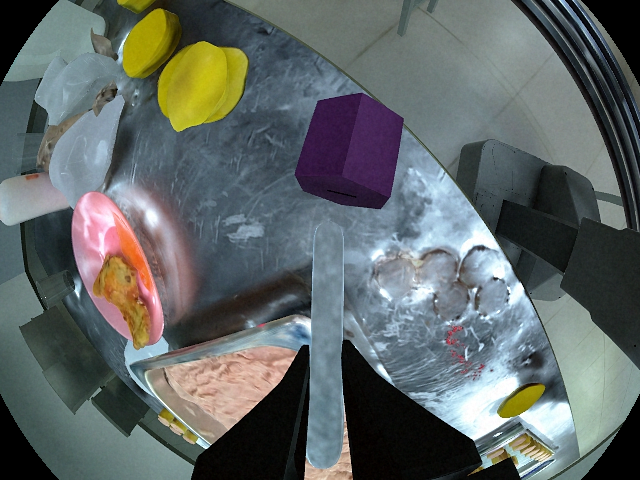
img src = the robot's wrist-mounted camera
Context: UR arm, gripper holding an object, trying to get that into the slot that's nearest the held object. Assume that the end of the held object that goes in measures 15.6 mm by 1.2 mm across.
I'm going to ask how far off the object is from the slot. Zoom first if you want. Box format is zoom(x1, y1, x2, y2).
zoom(260, 180, 430, 350)
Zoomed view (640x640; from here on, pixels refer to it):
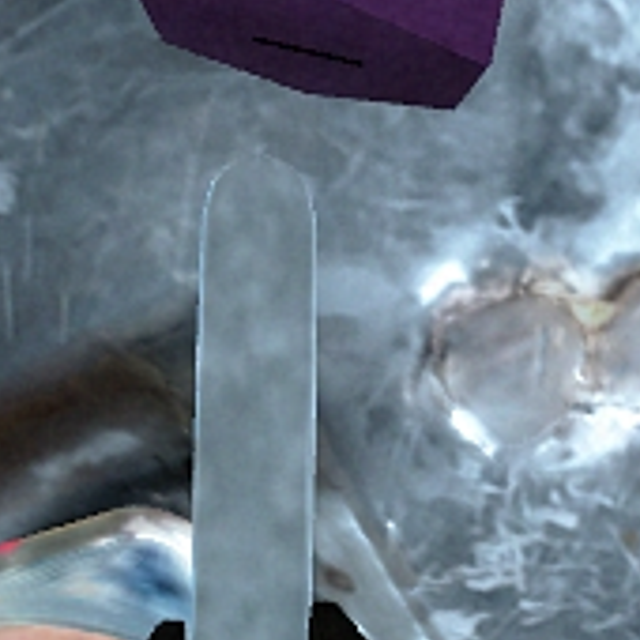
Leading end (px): (259, 155)
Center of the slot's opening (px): (307, 51)
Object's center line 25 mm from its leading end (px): (256, 329)
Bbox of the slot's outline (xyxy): [250, 35, 364, 67]
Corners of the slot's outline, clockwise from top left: (250, 35), (364, 62), (363, 67), (251, 41)
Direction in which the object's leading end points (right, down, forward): [0.03, -0.95, 0.31]
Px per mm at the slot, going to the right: 6.8
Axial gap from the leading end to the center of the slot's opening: 17.2 mm
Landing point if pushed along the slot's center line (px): (288, 41)
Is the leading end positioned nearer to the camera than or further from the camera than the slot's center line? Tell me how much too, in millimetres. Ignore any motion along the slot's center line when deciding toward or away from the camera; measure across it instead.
2.5 mm nearer
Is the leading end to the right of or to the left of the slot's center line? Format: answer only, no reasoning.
Left
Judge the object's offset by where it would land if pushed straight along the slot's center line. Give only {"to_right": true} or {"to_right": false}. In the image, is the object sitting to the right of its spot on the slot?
{"to_right": false}
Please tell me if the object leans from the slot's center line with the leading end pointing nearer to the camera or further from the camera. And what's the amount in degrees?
15 deg further
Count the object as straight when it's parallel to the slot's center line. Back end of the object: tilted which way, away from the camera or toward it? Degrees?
Toward the camera, 15°
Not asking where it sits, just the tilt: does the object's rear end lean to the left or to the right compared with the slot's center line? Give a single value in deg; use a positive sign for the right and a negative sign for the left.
13
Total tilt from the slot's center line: 19 deg
